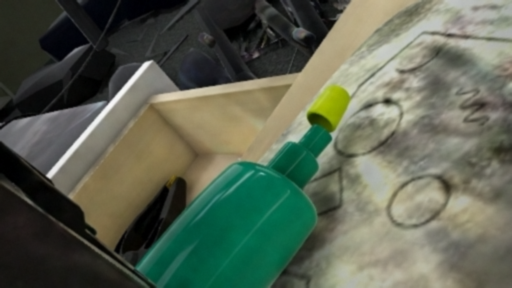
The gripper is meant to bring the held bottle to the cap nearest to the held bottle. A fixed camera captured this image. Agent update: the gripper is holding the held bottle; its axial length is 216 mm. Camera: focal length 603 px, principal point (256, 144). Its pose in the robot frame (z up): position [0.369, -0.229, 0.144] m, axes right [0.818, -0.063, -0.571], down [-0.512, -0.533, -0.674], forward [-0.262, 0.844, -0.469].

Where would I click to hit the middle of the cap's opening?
(320, 122)
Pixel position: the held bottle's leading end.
(322, 132)
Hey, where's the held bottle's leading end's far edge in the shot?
(320, 136)
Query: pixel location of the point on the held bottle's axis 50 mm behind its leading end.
(230, 240)
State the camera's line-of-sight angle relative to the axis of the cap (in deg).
59 deg
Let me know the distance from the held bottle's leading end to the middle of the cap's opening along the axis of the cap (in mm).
2.2 mm
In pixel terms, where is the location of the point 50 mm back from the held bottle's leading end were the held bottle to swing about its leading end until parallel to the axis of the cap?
(249, 248)
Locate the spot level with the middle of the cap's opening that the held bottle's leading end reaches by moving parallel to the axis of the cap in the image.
(325, 128)
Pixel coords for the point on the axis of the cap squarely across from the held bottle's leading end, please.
(317, 127)
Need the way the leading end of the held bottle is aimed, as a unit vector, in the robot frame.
[0.82, 0.57, -0.01]
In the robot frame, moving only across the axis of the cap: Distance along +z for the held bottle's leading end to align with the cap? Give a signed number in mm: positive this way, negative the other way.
2.8
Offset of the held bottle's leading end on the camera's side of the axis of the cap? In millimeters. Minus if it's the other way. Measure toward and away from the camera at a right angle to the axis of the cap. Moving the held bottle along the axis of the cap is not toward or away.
-1.2
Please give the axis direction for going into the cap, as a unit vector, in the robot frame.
[0.68, 0.73, 0.00]
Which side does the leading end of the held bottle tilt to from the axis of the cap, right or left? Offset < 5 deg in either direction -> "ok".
Right
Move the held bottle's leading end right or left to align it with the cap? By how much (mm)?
Left, 2.6 mm
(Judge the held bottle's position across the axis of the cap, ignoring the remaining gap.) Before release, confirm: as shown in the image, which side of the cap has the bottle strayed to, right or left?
Right
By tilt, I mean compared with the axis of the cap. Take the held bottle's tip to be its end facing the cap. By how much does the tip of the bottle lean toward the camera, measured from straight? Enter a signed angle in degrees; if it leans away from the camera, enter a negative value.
10°
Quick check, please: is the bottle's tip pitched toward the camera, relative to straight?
Yes
